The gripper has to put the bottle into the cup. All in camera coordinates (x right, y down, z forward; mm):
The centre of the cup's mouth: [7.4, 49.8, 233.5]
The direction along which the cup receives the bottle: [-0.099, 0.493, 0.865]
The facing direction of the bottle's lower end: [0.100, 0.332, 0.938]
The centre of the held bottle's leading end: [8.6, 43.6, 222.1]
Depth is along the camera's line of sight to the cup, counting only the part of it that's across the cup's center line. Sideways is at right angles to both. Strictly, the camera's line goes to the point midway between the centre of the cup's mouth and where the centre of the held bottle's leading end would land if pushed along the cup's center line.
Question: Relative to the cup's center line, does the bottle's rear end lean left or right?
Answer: Left
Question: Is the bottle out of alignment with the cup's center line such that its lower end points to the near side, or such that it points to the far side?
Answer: Far side
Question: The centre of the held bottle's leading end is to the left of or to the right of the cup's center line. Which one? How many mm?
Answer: 0.0 mm
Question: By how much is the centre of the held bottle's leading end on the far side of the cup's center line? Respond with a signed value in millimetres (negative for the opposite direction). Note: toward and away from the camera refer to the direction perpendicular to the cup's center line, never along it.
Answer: -0.3
